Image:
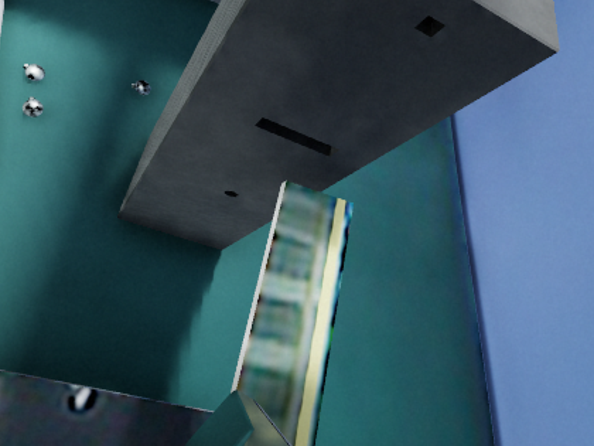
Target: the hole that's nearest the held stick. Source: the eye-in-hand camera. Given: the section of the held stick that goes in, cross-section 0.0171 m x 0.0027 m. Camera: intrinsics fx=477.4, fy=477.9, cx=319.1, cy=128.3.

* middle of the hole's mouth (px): (297, 137)
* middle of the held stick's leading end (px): (318, 193)
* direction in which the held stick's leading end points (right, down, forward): [0.18, -0.87, 0.47]
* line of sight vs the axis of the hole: 61 deg
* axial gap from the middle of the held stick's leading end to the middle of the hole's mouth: 0.0083 m
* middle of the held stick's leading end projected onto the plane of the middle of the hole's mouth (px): (324, 160)
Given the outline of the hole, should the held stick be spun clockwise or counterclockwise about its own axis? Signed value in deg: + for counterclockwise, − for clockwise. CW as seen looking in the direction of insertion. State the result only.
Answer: -2
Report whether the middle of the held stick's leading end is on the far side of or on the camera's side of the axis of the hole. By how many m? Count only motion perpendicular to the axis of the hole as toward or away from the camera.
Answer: far side, 0.0083 m
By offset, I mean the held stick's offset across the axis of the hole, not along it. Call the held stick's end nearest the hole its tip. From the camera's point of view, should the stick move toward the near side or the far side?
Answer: Toward the near side.
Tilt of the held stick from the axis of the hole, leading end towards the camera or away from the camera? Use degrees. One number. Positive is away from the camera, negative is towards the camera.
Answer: -3
